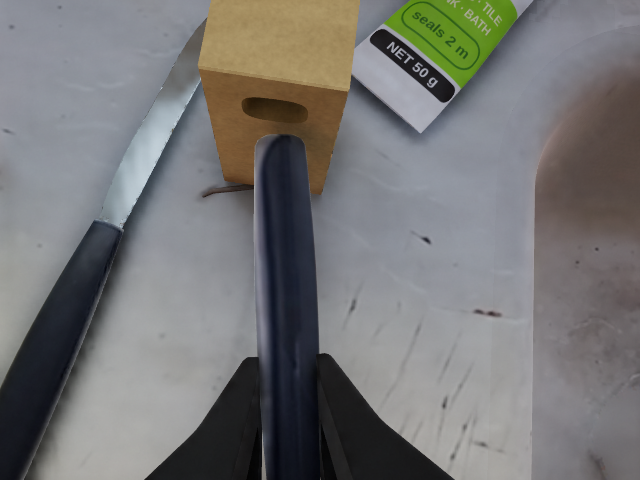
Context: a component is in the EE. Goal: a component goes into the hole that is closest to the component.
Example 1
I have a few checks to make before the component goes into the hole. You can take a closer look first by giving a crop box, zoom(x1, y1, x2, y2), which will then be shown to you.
zoom(90, 30, 420, 360)
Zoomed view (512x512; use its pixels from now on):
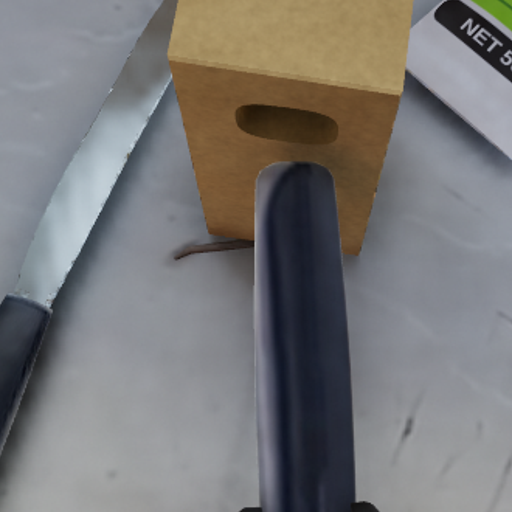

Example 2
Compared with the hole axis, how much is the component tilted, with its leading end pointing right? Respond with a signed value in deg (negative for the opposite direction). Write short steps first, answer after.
Leading end at [294, 164]
50 mm back along its center line: [306, 487]
If it were straight, that would be at [245, 484]
The difference has a component of 61.0 px right
At about 7.02 px/mm, that's 61.0 / 7.02 = 8.7 mm
Its rear end leans asin(8.7 / 50) = 10° that way, so its leading end points left
So: -10

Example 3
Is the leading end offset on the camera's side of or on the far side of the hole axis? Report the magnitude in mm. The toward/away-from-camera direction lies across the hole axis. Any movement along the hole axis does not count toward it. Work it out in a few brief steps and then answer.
Leading end at [294, 164], hole at [286, 125]
Gap along the axis ≈ 4.2 mm
Pushed straight in, it lands at [298, 140]
Its miss has a component of 13.1 px away from the camera
Scale that way ≈ 3.01 px/mm
Offset = 13.1 / 3.01 = 4.4 mm
So: 4.4 mm to the far side
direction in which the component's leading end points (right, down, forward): [-0.05, -0.97, 0.24]
